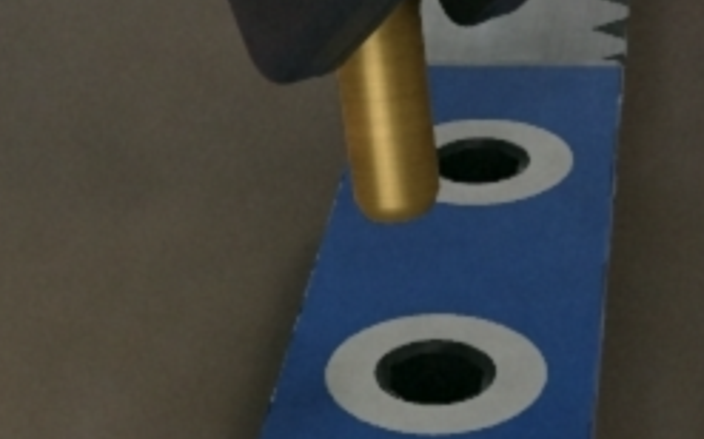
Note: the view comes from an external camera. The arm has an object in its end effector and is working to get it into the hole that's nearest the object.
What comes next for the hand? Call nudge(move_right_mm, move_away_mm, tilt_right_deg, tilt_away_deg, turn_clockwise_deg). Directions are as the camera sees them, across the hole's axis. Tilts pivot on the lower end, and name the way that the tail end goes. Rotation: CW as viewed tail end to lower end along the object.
nudge(3.2, -4.1, 6, -11, 0)
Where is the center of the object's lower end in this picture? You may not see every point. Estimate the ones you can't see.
(399, 212)
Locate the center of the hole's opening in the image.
(434, 371)
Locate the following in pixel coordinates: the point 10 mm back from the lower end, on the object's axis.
(386, 108)
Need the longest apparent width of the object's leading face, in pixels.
81
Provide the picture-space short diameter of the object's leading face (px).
25
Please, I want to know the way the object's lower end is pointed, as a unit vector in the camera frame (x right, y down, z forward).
[0.19, 0.89, 0.42]
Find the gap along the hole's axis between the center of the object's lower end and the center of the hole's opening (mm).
15.2
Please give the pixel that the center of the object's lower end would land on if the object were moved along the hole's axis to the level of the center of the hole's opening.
(401, 349)
